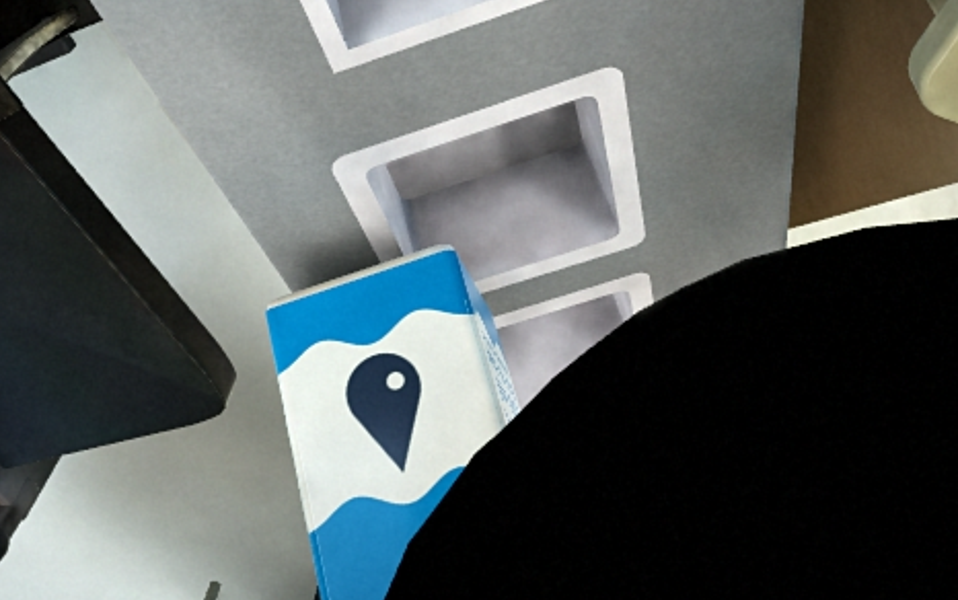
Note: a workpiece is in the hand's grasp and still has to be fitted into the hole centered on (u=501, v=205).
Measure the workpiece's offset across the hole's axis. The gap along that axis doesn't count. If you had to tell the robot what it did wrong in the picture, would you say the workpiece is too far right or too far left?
I'd say it's too far left.

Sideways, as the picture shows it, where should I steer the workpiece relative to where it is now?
Further right

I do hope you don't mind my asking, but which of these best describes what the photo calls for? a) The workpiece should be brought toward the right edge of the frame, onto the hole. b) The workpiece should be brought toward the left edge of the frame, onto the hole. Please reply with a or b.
a

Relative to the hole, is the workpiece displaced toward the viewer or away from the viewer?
Away from the viewer

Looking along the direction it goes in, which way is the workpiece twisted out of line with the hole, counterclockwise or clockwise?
It's twisted 2° counterclockwise out of line.

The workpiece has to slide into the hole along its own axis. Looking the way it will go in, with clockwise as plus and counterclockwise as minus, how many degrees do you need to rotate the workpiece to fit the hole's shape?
+2°

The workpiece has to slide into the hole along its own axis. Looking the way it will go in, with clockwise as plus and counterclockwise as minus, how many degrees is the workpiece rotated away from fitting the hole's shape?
-2°

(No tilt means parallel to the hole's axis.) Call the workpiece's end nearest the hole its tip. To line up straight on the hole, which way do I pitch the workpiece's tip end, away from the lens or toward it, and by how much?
Away from the lens, 11°

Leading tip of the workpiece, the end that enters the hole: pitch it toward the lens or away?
Away

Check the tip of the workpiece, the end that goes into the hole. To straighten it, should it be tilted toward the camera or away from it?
Away from it
